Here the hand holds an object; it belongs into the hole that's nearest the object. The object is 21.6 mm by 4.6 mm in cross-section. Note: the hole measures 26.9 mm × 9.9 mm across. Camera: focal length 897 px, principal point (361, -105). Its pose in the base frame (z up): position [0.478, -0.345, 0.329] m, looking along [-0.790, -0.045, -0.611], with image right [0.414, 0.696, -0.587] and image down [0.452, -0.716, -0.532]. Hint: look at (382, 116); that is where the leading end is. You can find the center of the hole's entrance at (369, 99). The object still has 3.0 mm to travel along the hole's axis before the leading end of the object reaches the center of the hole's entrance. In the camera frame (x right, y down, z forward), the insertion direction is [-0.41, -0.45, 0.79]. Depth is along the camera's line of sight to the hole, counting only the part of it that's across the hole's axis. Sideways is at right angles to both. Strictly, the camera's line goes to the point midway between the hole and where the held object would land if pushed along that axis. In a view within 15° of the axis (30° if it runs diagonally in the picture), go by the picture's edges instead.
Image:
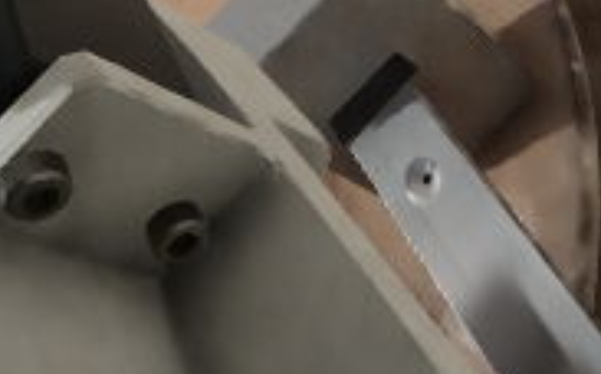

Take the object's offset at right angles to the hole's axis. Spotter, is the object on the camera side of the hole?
No
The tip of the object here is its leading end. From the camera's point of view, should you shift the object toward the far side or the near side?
The near side
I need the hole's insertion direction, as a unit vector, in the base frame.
[-1.00, 0.00, 0.00]
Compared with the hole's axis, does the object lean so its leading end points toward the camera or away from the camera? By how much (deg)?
toward, 3.3°
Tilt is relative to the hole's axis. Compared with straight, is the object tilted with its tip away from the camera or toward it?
It's tilted with its tip toward the camera.
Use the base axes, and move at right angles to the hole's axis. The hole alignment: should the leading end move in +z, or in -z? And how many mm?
+z, 4 mm
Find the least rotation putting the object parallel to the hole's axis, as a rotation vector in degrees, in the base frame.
[0, -4, 0]
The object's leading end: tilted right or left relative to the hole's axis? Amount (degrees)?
left, 1.2°
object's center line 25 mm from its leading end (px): (435, 191)
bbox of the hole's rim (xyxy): [318, 51, 419, 145]
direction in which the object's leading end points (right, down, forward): [-0.45, -0.48, 0.75]
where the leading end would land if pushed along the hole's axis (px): (377, 108)
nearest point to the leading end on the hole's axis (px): (374, 107)
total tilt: 3.5°
